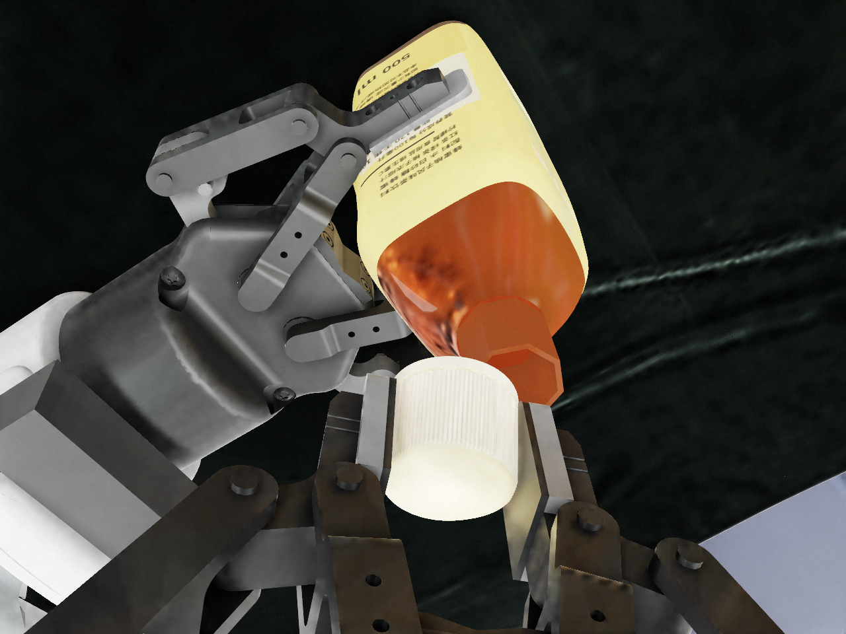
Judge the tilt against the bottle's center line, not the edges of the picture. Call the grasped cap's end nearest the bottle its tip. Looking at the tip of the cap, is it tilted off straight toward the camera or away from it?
Toward
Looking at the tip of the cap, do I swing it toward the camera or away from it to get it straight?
Away
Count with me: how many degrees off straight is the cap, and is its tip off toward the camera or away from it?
11 degrees, toward the camera.
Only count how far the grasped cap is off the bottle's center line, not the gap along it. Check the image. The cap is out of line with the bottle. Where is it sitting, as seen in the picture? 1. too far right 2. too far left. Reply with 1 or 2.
2
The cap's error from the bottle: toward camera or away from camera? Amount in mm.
Toward camera, 4.5 mm.
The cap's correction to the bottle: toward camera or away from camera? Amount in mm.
Away from camera, 4.5 mm.
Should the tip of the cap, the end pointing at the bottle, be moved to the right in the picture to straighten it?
No
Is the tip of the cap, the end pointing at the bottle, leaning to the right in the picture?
Yes
